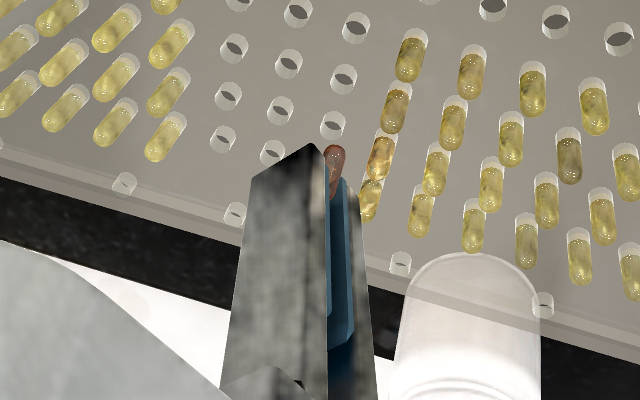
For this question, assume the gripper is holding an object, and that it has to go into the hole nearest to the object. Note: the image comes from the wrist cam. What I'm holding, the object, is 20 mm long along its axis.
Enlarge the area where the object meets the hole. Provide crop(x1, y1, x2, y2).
crop(300, 100, 400, 200)
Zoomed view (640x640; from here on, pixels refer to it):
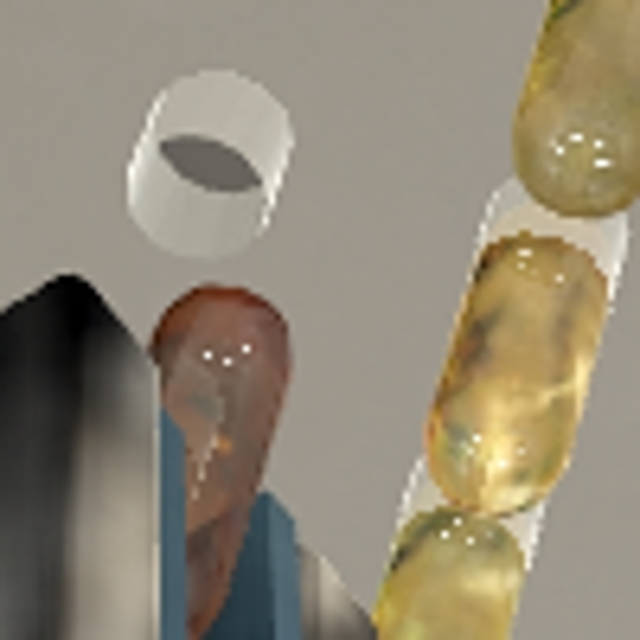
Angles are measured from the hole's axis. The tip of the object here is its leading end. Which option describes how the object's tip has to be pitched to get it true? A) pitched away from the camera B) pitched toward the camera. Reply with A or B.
A
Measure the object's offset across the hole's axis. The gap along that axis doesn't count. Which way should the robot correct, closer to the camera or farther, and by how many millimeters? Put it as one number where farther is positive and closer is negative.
+3.1 mm
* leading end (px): (236, 306)
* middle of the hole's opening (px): (196, 197)
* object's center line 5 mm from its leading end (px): (210, 389)
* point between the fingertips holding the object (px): (37, 573)
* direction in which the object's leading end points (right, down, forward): [0.22, -0.72, 0.66]
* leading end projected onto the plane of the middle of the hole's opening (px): (286, 168)
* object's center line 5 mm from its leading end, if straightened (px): (211, 374)
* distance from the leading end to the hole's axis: 4.4 mm
